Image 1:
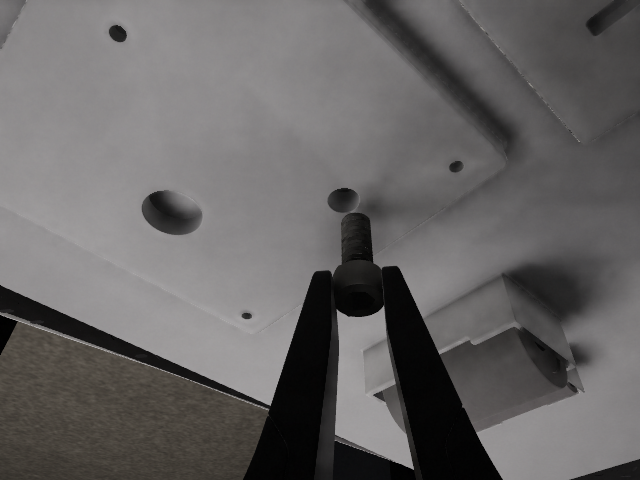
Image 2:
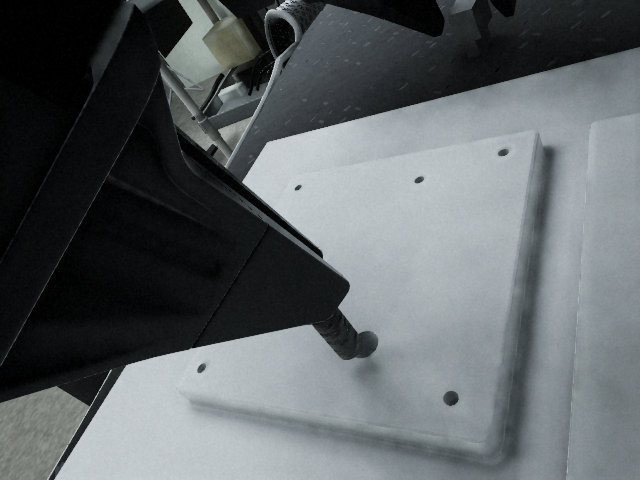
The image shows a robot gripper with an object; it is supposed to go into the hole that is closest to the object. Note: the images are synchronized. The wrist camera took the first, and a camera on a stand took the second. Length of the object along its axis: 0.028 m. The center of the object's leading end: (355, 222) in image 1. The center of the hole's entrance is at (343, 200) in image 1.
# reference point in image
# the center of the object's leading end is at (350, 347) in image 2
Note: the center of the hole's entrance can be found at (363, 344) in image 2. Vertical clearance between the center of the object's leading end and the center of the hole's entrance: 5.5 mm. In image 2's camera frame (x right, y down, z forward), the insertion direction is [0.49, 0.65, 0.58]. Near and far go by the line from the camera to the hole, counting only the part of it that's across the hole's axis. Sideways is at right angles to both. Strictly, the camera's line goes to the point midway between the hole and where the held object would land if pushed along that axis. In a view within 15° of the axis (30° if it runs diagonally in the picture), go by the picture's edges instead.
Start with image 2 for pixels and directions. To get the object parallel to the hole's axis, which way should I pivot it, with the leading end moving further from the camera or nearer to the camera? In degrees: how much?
0°
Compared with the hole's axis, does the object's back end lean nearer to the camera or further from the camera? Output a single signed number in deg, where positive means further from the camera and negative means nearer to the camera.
0
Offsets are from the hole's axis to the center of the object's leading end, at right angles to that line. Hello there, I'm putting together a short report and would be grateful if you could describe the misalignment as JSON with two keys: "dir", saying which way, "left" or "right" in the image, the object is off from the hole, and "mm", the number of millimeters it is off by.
{"dir": "left", "mm": 3.5}
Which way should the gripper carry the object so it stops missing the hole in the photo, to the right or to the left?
It should carry it to the right.
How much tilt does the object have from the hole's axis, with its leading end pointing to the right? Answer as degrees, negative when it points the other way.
-1
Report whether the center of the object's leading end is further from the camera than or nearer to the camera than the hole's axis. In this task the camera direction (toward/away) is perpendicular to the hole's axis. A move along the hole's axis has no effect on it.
Nearer
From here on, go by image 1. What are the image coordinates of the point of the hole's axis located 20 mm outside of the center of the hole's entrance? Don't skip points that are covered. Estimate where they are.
(345, 252)
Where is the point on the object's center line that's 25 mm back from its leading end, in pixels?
(358, 290)
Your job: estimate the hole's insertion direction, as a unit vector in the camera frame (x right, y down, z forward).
[0.02, -0.71, 0.71]
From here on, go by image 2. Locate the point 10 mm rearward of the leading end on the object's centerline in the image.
(334, 327)
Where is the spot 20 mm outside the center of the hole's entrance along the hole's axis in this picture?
(331, 304)
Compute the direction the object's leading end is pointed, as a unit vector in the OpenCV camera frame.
[0.48, 0.66, 0.58]
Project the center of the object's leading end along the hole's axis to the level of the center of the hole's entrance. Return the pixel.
(359, 357)
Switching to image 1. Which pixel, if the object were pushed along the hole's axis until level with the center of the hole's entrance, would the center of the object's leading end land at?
(354, 209)
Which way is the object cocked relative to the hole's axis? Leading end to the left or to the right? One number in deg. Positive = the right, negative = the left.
0
